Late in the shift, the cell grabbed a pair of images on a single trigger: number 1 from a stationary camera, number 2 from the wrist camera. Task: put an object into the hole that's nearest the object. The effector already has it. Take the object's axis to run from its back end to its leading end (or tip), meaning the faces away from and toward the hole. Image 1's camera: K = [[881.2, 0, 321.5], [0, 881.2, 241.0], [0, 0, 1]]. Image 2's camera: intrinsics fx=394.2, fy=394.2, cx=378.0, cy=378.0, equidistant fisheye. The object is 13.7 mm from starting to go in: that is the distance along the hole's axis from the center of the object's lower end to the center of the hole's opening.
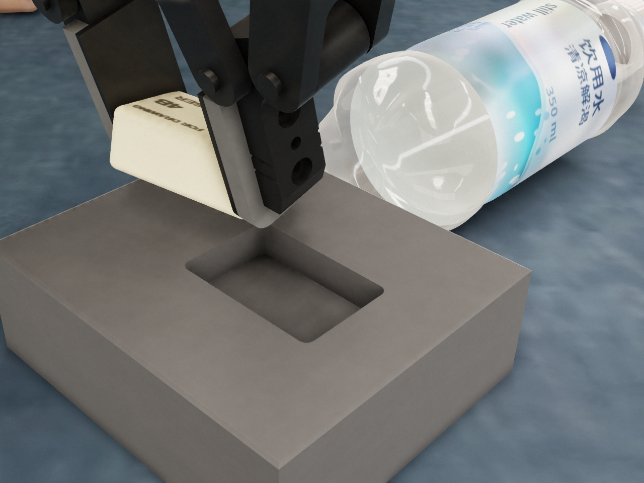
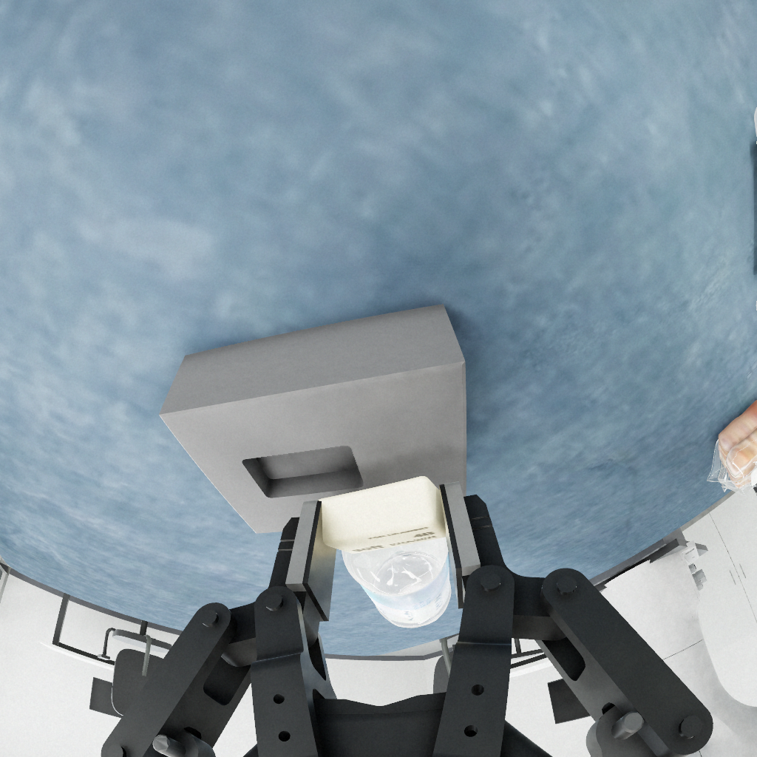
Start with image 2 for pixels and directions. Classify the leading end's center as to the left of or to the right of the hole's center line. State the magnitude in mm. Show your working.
Leading end at (382, 497), hole at (304, 474)
Gap along the axis ≈ 13.7 mm
Pushed straight in, it lands at (379, 466)
Its miss has a component of 75.6 px to the right
Scale that way ≈ 2.68 px/mm
Offset = 75.6 / 2.68 = 28.2 mm
=> Right, 28.2 mm

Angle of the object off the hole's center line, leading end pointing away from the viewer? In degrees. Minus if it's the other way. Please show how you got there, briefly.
If it were straight, the object would be seen about 59° from end-on
It's seen about 71° from end-on
Its back end leans 71 - 59 = 12° away from the viewer, so its leading end points toward the viewer
=> -12

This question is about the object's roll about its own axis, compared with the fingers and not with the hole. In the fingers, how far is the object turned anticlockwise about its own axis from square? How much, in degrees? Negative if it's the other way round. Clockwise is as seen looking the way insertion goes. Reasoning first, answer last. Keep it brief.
Across its leading end, its midline runs from (332, 507) to (437, 484)
Square in the fingers, that would run from (327, 504) to (439, 489)
So it's rolled about 14° anticlockwise
=> 14

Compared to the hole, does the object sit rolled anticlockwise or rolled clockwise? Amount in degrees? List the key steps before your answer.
Across its leading end, its midline runs from (332, 507) to (437, 484)
Matched to the hole, that would run from (327, 504) to (439, 489)
So it's rolled about 14° anticlockwise
=> Anticlockwise, 14°

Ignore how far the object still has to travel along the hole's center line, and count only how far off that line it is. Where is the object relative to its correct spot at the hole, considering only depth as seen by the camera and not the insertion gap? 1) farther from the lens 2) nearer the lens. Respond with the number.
2

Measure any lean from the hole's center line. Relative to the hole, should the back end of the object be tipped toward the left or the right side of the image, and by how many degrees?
Toward the left side, 2 degrees
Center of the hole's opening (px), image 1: (282, 277)
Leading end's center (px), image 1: (204, 181)
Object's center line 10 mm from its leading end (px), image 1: (209, 143)
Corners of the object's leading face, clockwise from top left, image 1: (105, 168), (169, 145), (298, 194), (244, 223)
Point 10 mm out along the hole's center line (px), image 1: (283, 242)
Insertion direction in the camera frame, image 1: [-0.03, 0.83, 0.56]
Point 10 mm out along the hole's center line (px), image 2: (303, 497)
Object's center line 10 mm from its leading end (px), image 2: (385, 524)
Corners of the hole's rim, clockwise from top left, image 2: (239, 459), (349, 444), (365, 486), (267, 498)
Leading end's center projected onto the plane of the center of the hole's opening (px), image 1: (206, 228)

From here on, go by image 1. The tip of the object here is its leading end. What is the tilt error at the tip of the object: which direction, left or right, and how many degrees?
Left, 10°

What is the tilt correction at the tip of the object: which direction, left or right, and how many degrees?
Right, 10°
